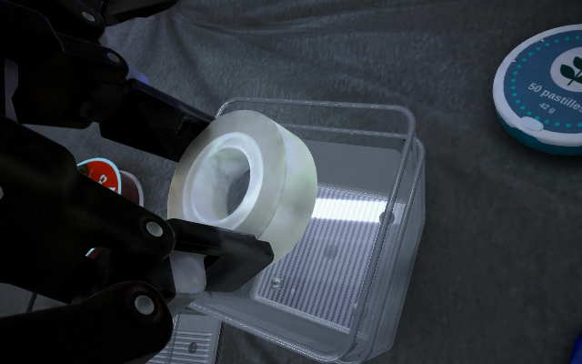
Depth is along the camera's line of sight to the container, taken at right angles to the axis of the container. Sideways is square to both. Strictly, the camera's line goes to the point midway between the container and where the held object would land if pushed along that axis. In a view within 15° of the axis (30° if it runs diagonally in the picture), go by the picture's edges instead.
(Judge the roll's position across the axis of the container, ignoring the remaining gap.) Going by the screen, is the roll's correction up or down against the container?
The correction is up on the screen.
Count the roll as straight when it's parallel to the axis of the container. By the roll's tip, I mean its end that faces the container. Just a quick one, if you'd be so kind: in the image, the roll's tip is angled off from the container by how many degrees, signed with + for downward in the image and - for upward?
-11.0°
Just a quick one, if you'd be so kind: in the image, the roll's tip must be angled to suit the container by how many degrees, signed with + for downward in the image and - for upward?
+11.0°
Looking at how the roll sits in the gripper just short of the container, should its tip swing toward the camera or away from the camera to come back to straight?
Its tip should swing 3.9° away from the camera.
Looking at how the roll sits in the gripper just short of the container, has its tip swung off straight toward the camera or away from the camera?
Its tip has swung 3.9° toward the camera.
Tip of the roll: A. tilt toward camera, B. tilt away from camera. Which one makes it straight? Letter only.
B
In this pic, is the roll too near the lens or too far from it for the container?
Too near
